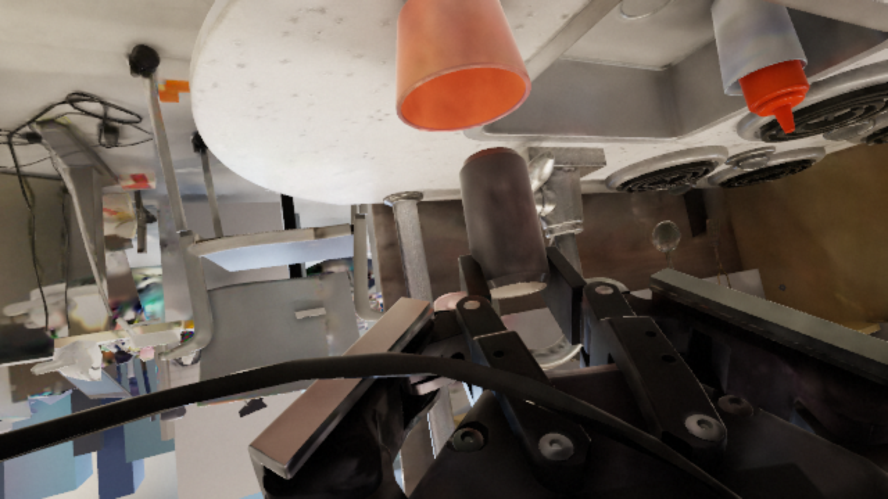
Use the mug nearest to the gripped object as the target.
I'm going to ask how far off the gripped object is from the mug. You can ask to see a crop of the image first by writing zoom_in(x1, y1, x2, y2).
zoom_in(370, 0, 740, 370)
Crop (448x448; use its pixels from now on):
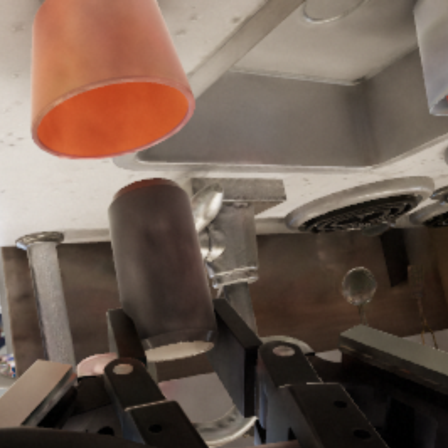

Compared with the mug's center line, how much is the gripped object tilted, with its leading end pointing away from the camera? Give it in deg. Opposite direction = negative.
11

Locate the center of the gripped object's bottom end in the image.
(146, 197)

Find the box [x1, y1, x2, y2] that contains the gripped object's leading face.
[110, 176, 182, 214]

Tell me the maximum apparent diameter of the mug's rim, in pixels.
153 px

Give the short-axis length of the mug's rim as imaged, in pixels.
69 px

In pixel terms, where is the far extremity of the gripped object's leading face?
(148, 213)

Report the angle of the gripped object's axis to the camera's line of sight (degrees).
61 deg

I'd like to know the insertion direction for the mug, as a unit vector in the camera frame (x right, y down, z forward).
[-0.16, -0.98, 0.13]

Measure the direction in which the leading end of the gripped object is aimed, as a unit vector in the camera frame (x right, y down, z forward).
[-0.13, -0.94, 0.32]

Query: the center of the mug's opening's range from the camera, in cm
19.1 cm

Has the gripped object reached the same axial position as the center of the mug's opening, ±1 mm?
no

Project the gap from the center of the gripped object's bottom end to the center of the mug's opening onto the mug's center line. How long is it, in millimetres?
27.3 mm

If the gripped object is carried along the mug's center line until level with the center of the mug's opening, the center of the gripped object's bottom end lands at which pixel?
(132, 122)

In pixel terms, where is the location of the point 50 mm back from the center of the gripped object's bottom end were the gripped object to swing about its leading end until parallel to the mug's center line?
(172, 341)

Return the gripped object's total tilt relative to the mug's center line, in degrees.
11 deg
